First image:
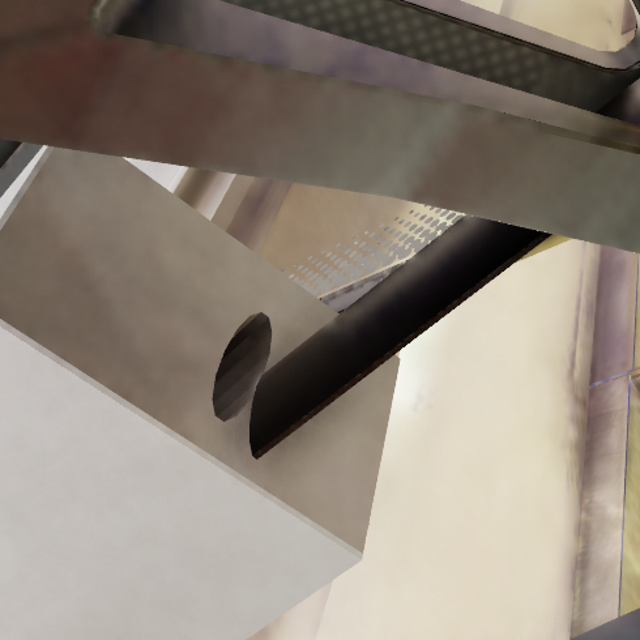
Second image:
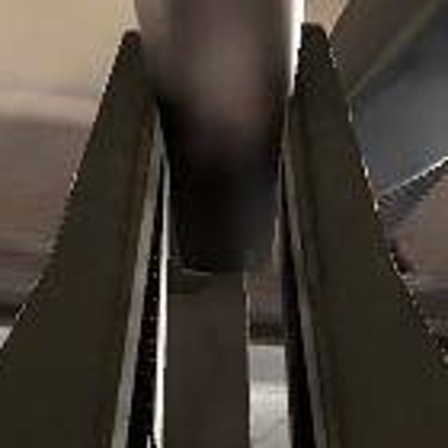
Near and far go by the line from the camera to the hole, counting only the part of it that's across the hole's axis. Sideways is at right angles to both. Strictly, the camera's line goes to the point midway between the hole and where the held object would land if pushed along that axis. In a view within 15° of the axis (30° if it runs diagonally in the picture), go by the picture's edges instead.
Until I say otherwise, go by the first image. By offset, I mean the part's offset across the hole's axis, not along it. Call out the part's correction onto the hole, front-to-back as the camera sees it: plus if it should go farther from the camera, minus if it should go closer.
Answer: +8 mm
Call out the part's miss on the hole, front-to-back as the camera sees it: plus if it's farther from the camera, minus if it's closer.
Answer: -8 mm
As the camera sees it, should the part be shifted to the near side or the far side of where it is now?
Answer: the far side
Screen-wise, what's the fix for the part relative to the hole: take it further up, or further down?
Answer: Take it further up on the screen.
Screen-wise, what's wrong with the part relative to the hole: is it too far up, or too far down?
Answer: It's too far down on the screen.
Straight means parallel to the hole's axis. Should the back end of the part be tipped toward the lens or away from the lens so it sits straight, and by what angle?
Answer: Toward the lens, 16°
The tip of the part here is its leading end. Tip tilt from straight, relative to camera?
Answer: 16° toward the camera.
